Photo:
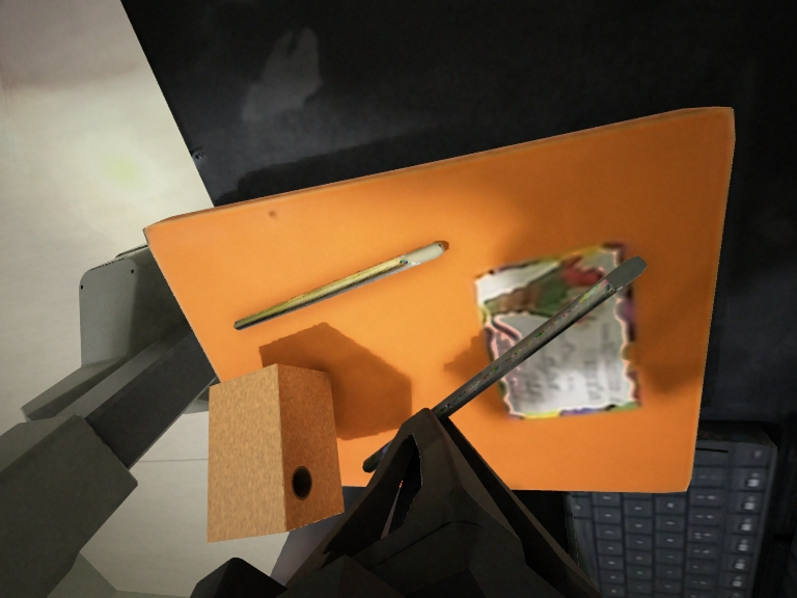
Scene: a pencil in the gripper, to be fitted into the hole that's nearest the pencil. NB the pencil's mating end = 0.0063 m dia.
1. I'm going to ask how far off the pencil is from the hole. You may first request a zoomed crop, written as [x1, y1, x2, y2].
[240, 390, 410, 560]
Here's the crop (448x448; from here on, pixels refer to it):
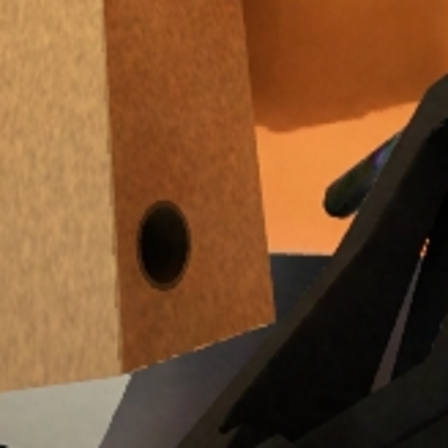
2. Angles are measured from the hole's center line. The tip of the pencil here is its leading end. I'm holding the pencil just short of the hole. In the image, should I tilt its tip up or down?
Up
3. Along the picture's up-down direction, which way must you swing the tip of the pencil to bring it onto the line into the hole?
Upward
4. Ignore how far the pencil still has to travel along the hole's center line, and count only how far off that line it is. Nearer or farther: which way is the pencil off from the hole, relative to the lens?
Farther
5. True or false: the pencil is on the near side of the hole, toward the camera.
False
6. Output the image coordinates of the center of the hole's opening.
(164, 244)
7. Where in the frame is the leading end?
(330, 207)
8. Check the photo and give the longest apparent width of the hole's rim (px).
78
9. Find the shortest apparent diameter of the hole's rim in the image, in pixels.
47
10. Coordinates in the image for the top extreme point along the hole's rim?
(162, 206)
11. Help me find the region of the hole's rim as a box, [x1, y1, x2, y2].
[140, 206, 187, 284]
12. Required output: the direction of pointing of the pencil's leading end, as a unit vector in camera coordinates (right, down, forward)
[-0.72, 0.64, 0.27]
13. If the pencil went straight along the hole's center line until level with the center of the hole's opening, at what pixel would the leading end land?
(183, 236)
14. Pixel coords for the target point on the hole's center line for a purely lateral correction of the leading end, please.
(314, 215)
